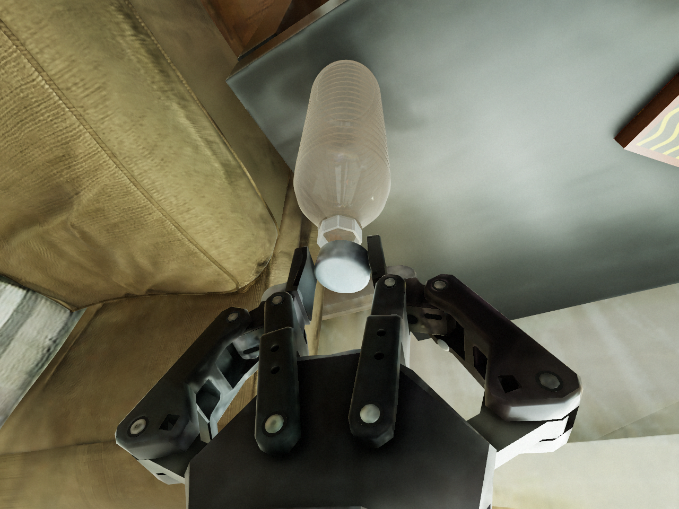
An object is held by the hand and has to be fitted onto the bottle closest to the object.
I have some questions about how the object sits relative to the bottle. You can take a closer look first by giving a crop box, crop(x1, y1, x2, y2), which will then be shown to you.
crop(290, 180, 390, 280)
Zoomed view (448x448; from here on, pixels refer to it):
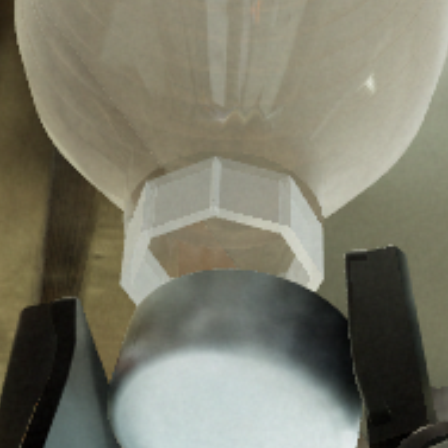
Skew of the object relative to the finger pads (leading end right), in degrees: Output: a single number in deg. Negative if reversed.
12
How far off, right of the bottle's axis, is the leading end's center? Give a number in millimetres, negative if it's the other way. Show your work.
Leading end at (246, 355), bottle at (221, 281)
Gap along the axis ≈ 5.1 mm
Pushed straight on, it lands at (247, 325)
Its miss has a component of 26.8 px right
Scale that way ≈ 8.09 px/mm
Offset = 26.8 / 8.09 = 3.3 mm
So: 3.3
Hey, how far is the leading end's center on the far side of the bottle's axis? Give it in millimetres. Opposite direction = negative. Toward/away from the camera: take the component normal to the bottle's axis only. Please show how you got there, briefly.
Leading end at (246, 355), bottle at (221, 281)
Gap along the axis ≈ 5.1 mm
Pushed straight on, it lands at (247, 325)
Its miss has a component of 43.2 px away from the camera
Scale that way ≈ 5.58 px/mm
Offset = 43.2 / 5.58 = 7.7 mm
So: 7.7
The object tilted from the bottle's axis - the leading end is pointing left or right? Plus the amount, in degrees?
10 deg right
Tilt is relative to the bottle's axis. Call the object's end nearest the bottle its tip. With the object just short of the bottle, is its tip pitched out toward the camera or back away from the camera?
Back away from the camera
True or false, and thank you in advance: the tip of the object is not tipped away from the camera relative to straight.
False
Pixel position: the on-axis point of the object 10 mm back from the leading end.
(232, 415)
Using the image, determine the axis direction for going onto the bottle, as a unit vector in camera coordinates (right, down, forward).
[0.02, -0.74, 0.68]
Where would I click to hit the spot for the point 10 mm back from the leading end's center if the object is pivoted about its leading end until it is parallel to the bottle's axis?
(245, 418)
